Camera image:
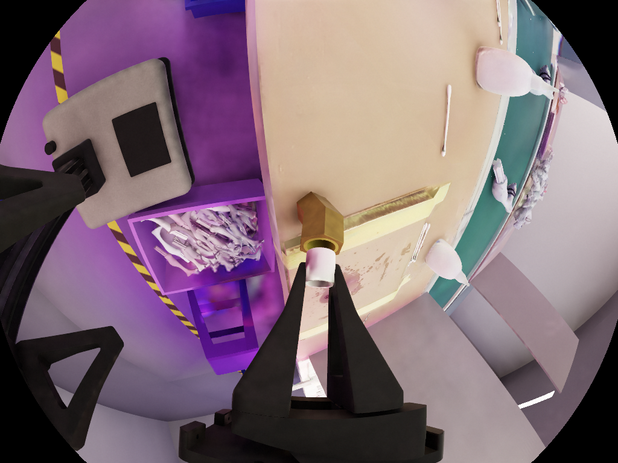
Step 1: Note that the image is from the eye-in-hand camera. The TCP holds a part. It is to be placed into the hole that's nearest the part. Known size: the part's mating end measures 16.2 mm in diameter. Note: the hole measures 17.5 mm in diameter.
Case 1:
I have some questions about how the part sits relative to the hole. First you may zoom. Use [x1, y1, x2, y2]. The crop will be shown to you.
[270, 200, 370, 300]
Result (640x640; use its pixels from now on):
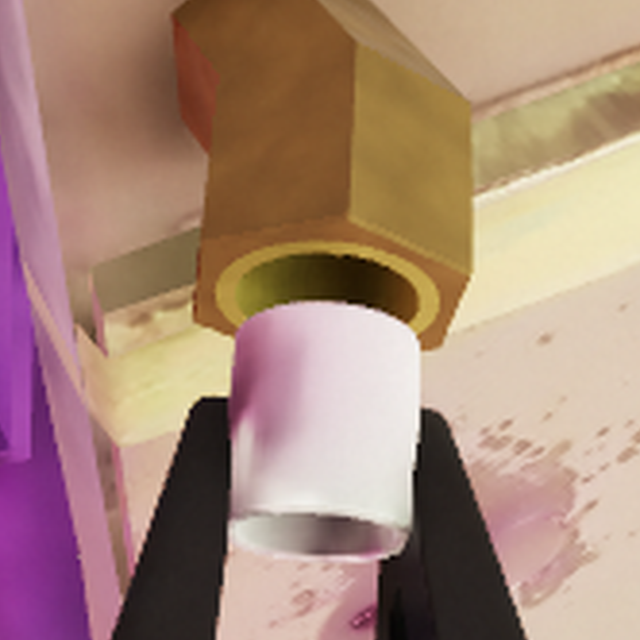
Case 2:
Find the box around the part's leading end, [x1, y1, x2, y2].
[235, 301, 418, 375]
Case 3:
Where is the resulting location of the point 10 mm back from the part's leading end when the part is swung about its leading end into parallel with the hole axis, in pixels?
(320, 446)
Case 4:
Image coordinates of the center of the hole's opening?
(327, 301)
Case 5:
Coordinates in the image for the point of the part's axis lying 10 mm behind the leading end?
(320, 449)
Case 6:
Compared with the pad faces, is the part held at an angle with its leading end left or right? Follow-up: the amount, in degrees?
1° right
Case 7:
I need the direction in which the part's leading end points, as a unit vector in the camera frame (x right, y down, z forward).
[0.07, -0.87, 0.49]
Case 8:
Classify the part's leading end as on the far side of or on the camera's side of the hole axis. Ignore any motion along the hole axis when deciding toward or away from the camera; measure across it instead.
Camera's side
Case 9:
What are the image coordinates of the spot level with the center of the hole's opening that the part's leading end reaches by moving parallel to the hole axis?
(332, 253)
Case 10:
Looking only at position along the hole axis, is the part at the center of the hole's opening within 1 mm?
No
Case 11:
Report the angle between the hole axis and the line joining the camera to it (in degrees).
60
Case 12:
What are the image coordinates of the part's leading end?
(327, 340)
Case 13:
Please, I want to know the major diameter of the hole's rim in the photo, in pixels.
185
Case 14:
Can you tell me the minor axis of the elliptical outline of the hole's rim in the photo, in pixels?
92
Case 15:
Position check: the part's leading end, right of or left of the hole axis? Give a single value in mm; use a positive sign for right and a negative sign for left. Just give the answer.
0.2
